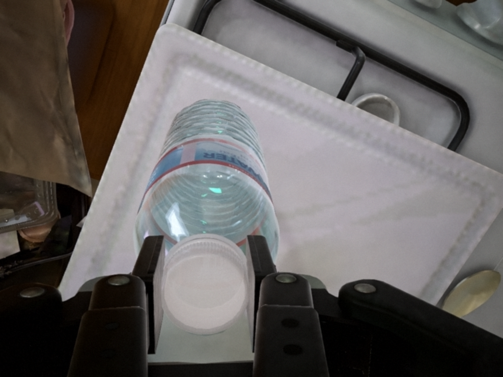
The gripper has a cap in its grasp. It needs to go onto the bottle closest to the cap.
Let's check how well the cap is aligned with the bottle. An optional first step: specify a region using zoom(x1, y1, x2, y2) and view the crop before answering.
zoom(50, 107, 320, 377)
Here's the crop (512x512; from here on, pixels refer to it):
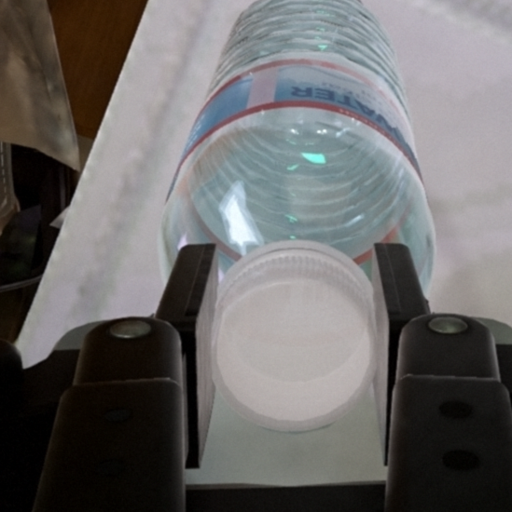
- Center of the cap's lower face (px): (295, 318)
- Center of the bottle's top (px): (294, 379)
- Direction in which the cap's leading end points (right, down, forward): [-0.07, -0.25, 0.97]
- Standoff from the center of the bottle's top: 5 mm
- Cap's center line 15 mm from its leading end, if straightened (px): (293, 369)
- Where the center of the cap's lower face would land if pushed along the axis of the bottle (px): (296, 302)
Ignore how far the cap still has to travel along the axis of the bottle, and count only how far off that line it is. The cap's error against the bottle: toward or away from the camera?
Toward
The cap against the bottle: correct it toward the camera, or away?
away
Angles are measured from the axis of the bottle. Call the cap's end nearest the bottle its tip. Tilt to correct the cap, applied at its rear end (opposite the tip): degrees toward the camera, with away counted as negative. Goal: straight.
-7°
